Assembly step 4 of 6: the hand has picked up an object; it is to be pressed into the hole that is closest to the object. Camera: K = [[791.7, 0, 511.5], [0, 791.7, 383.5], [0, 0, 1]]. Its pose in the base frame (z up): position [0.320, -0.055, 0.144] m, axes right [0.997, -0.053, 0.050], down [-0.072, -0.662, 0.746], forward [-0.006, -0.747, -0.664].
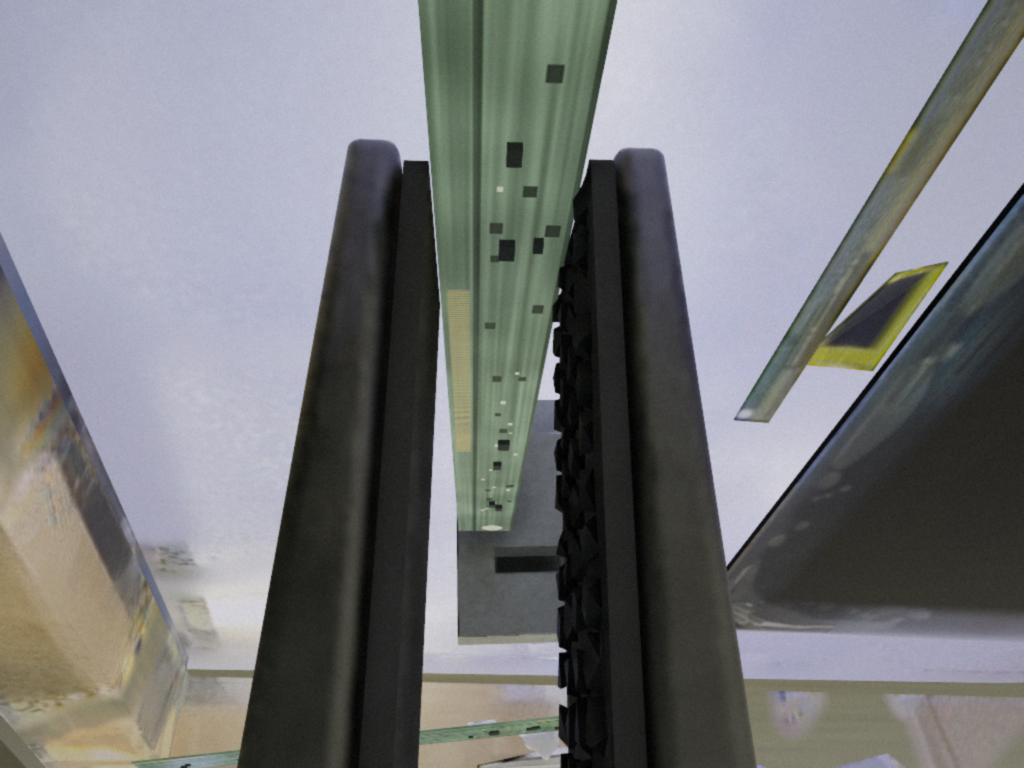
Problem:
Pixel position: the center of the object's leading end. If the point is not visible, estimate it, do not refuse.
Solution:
(484, 528)
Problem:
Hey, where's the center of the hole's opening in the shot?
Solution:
(531, 559)
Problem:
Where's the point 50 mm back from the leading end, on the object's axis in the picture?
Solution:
(488, 464)
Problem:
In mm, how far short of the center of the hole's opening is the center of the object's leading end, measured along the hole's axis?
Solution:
Hard to tell when looking along the axis: probably 0 to 7 mm. A look from the side would help.
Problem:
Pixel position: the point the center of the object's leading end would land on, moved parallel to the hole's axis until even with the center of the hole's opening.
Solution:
(484, 531)
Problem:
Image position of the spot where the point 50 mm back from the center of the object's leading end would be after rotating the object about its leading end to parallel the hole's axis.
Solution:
(493, 468)
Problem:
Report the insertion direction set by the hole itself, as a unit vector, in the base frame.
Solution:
[-0.09, -0.94, -0.34]
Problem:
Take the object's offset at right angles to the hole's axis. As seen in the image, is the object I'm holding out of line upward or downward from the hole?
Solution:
upward
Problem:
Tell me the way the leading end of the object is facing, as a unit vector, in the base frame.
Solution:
[-0.08, -0.94, -0.32]
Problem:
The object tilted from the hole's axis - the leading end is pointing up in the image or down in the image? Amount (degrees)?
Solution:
down, 1 degree
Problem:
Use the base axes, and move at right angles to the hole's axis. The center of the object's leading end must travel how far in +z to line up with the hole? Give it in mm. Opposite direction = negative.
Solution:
6.3
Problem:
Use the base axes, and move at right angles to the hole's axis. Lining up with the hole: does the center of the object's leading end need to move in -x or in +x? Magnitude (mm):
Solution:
+x, 10.4 mm
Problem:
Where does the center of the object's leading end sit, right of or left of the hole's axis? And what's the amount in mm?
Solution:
left, 10.9 mm
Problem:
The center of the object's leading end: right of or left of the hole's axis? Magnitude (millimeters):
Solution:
left, 10.9 mm
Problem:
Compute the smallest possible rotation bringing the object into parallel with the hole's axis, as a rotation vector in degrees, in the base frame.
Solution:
[1, 0, -1]
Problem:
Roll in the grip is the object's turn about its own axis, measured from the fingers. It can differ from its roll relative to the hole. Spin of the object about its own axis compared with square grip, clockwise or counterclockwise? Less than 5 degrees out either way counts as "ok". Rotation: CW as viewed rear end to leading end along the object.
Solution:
ok
